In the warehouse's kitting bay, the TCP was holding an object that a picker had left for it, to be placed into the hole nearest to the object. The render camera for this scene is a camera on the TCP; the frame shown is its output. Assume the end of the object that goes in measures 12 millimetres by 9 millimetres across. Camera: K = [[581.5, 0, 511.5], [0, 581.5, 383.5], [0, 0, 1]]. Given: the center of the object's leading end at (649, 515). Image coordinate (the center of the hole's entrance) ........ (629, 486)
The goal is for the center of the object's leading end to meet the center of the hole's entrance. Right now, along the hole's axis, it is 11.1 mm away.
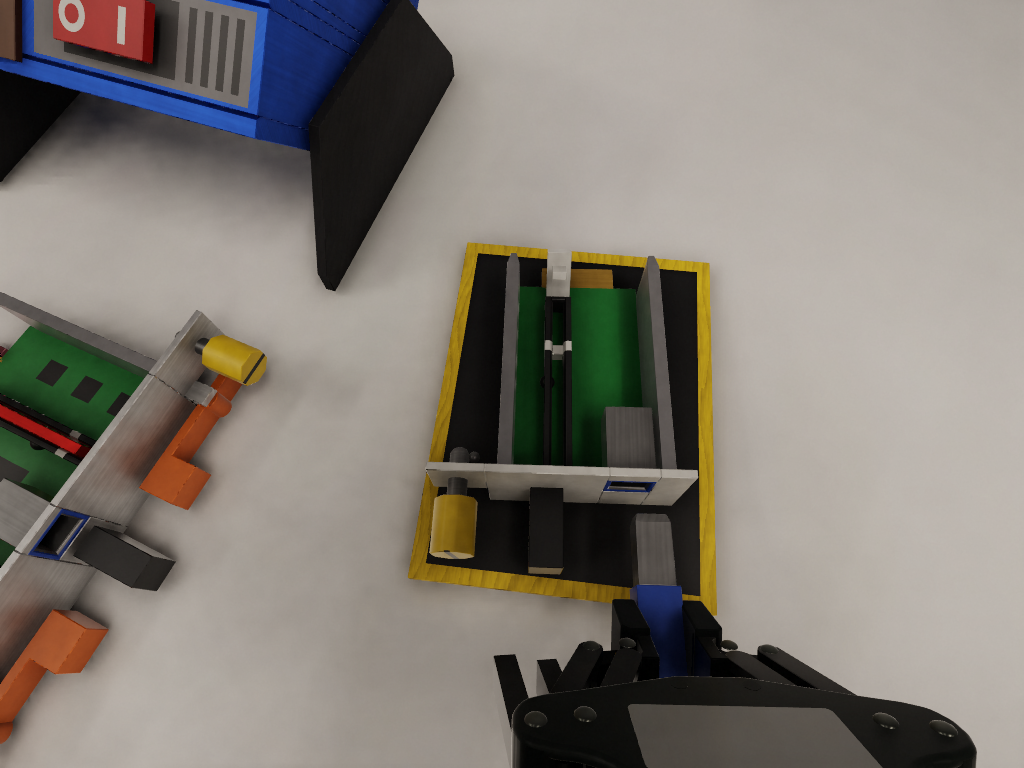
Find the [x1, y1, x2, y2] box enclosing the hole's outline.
[608, 482, 651, 491]
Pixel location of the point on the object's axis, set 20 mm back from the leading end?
(653, 577)
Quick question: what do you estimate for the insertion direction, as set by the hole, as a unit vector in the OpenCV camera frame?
[0.04, -0.90, 0.43]
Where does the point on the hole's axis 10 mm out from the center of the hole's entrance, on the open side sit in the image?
(630, 515)
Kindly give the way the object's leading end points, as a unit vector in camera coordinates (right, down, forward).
[0.03, -0.90, 0.44]
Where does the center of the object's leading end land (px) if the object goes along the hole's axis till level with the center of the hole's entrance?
(647, 483)
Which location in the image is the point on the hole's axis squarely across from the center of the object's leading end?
(630, 518)
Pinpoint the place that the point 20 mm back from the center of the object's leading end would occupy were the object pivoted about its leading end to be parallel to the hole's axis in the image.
(653, 577)
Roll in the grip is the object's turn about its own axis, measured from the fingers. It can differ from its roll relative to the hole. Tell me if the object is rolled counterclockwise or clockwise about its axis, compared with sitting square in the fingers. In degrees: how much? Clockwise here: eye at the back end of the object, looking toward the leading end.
0.6° clockwise
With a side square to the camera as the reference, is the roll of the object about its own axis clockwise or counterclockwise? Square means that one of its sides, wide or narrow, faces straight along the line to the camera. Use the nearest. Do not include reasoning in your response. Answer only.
Clockwise
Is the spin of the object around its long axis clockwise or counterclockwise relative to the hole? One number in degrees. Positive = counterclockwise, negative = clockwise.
-1.3
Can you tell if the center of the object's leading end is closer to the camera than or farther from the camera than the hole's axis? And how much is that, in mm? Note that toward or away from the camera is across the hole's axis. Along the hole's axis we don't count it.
3.3 mm closer
